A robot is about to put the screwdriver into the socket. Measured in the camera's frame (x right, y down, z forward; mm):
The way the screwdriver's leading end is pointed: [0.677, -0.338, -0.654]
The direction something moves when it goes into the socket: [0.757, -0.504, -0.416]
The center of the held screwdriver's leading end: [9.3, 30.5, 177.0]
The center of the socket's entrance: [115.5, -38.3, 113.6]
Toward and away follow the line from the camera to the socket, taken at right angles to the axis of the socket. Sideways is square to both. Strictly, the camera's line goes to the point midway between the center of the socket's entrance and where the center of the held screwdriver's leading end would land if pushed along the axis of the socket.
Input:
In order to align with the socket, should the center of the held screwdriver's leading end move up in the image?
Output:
No
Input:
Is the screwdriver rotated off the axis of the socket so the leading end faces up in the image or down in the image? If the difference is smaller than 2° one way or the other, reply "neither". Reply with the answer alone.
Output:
Down
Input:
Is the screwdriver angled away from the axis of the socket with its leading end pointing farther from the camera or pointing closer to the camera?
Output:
Closer
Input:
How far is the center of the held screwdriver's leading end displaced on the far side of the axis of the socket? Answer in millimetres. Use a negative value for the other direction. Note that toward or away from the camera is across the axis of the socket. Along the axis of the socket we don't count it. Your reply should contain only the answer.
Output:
+4.5
